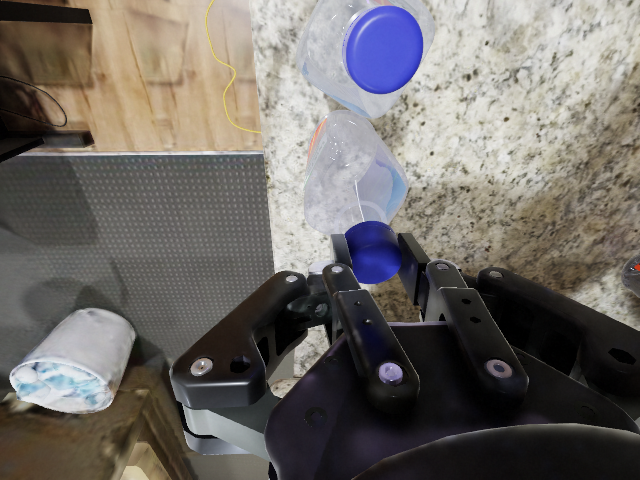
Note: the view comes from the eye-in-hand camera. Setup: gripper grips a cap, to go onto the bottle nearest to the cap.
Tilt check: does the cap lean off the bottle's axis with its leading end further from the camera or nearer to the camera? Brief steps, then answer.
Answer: If it were straight, the cap would be seen about 36° from end-on
It's seen about 41° from end-on
Its back end leans 41 - 36 = 5° further from the camera, so its leading end points nearer to the camera
=> nearer

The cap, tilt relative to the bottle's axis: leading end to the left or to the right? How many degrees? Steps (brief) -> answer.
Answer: Leading end at (368, 243)
10 mm back along its center line: (371, 255)
If it were straight, that would be at (371, 254)
The difference has a component of 0.4 px to the left
At about 1.93 px/mm, that's 0.4 / 1.93 = 0.2 mm
Its back end leans asin(0.2 / 10) = 1° that way, so its leading end points to the right
=> 1° right

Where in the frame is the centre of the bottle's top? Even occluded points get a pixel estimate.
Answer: (363, 238)

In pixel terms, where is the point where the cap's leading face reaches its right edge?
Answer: (396, 236)

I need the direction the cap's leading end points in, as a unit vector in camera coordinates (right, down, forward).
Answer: [-0.03, -0.63, 0.78]

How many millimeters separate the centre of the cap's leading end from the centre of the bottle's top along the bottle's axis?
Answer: 6.1 mm

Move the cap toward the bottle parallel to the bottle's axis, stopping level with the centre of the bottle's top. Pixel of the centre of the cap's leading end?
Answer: (366, 237)
